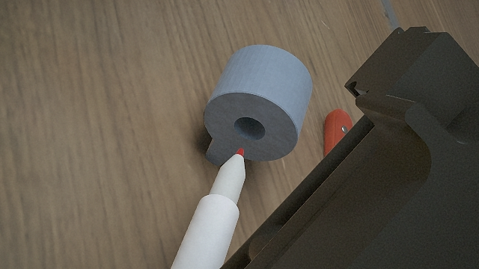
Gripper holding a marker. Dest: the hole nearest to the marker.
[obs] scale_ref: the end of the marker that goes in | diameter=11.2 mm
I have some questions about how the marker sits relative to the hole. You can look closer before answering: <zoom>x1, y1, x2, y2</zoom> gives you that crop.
<zoom>150, 90, 300, 240</zoom>
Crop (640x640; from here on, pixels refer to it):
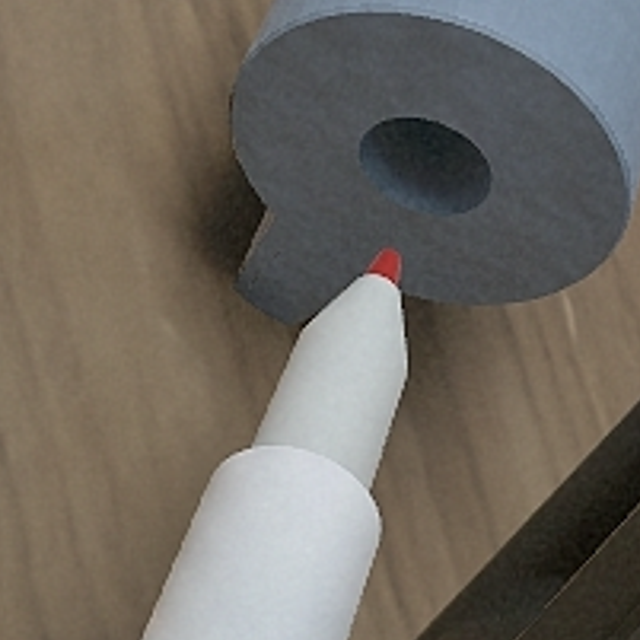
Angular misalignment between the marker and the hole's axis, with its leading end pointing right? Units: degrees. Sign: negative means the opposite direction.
0
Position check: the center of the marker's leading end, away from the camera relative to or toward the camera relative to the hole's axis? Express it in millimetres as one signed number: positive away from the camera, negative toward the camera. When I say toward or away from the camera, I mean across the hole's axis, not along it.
0.3
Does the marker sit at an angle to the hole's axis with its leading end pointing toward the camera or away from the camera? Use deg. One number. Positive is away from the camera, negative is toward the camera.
12
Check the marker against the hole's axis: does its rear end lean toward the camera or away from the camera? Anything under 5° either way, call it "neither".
toward
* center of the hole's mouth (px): x=425, y=167
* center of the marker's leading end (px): x=391, y=252
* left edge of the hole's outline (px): x=360, y=142
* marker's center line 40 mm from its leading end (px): x=289, y=524
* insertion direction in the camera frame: [0.28, -0.71, 0.65]
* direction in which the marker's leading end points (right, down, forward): [0.23, -0.57, 0.79]
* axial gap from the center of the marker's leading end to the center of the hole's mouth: 12.2 mm
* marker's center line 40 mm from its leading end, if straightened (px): x=266, y=574
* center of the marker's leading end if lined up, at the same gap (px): x=392, y=251
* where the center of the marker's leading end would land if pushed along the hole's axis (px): x=423, y=168
